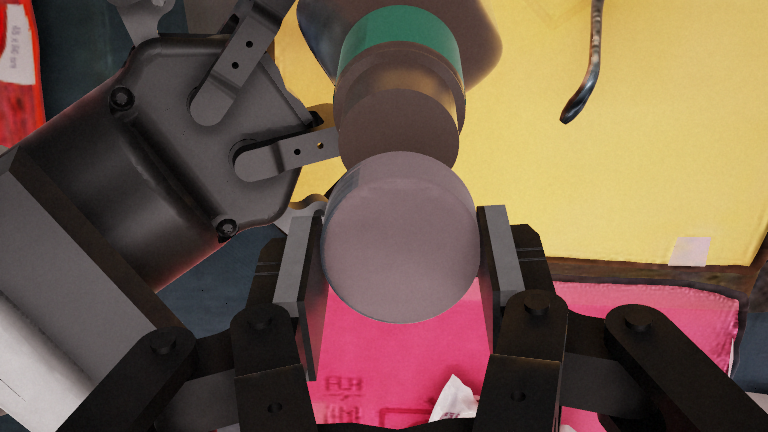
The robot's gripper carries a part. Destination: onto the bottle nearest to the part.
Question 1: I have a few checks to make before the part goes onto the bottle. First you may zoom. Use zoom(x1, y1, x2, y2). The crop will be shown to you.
zoom(210, 0, 580, 370)
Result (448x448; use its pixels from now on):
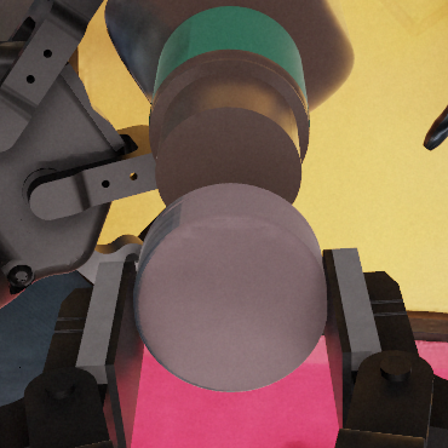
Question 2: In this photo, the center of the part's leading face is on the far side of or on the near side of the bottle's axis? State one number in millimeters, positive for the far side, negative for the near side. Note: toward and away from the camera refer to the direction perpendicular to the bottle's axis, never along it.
17.0
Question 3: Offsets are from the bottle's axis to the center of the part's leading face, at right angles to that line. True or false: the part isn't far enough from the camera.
False
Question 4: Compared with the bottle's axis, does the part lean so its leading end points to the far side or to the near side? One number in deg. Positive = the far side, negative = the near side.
10
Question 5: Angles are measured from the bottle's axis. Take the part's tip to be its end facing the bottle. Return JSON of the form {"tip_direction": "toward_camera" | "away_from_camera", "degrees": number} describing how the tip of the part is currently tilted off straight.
{"tip_direction": "away_from_camera", "degrees": 10}
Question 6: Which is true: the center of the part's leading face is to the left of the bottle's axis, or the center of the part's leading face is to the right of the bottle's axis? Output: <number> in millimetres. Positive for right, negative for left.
0.4
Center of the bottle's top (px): (228, 175)
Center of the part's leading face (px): (230, 270)
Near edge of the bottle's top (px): (227, 106)
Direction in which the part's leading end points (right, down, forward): [0.02, -0.37, 0.93]
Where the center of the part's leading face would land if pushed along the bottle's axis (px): (230, 243)
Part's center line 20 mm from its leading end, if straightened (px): (231, 324)
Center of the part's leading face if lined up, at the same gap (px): (228, 200)
